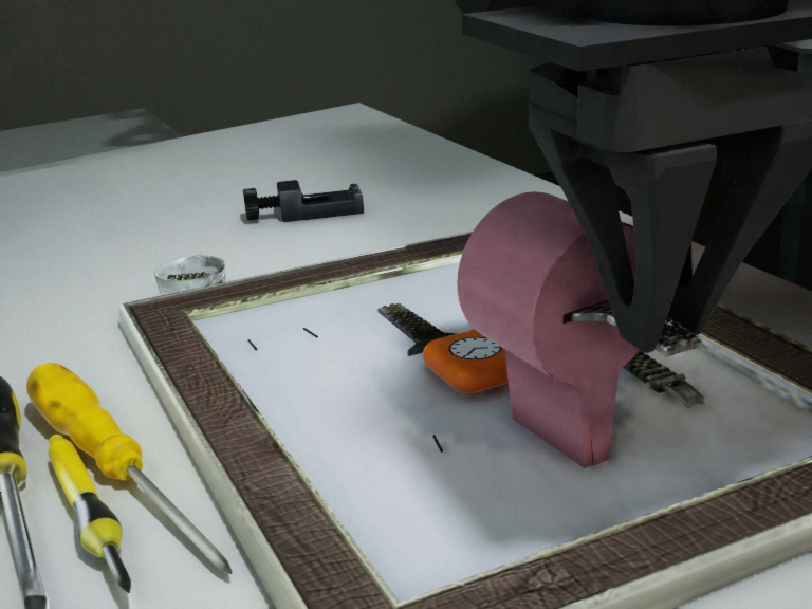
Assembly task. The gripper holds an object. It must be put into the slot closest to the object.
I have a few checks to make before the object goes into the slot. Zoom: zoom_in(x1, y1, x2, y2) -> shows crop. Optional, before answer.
zoom_in(510, 190, 710, 390)
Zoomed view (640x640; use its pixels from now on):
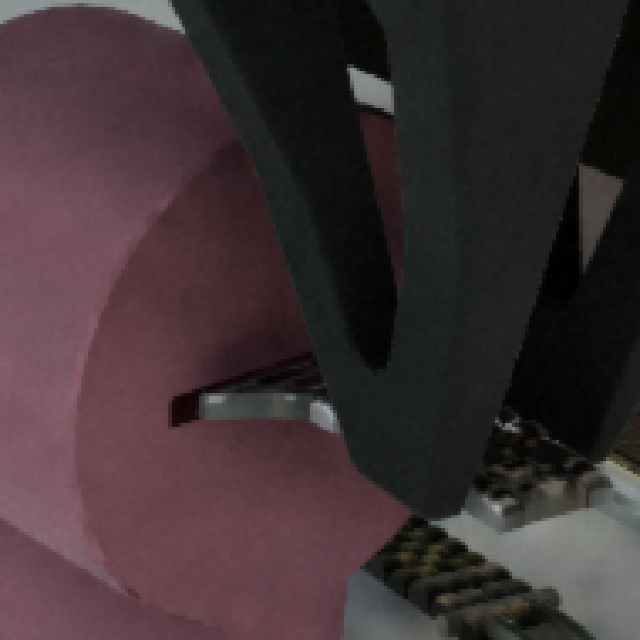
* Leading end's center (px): (315, 364)
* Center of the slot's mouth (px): (291, 373)
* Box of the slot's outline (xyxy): [169, 323, 407, 428]
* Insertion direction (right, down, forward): [-0.51, -0.32, 0.80]
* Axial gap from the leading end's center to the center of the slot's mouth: 3 mm
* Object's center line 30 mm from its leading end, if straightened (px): (518, 463)
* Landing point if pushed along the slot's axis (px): (300, 356)
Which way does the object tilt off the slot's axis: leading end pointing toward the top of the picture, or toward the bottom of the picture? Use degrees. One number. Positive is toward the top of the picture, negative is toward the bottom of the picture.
0
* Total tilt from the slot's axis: 1°
